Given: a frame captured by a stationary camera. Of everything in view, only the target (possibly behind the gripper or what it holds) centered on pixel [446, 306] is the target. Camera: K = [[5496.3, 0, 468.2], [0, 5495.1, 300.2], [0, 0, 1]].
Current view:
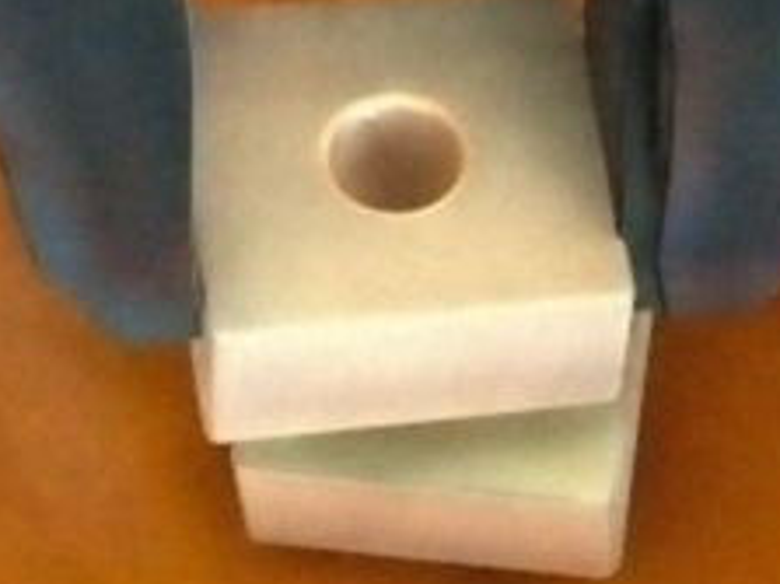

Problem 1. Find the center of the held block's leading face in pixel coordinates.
[384, 263]
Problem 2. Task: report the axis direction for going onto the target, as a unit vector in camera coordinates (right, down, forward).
[0.04, 0.42, 0.91]
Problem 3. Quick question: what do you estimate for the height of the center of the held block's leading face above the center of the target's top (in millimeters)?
7 mm
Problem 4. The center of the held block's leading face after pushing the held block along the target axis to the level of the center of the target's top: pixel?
[389, 300]
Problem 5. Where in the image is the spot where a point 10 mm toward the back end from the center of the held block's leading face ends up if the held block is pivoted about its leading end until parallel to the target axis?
[377, 205]
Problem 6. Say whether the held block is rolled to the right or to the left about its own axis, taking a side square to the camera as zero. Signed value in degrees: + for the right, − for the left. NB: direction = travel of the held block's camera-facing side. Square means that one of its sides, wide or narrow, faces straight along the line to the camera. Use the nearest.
13
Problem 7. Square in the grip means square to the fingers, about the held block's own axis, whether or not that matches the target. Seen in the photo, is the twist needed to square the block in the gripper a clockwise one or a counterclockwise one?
It's a clockwise twist.
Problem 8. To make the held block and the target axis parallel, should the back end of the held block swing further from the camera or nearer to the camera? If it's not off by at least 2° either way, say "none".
nearer
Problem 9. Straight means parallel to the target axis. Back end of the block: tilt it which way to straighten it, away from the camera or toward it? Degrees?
Toward the camera, 8°
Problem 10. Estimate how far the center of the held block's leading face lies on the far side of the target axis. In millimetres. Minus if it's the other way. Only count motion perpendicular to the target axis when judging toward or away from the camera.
1
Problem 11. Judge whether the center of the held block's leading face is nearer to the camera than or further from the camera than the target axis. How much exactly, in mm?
further, 1 mm
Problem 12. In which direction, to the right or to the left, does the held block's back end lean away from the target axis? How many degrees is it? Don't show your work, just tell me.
right, 7°
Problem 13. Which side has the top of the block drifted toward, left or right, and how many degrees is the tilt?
Right, 7°
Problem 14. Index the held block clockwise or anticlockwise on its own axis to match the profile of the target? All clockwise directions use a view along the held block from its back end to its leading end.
clockwise
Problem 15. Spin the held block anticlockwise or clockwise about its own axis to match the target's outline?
clockwise
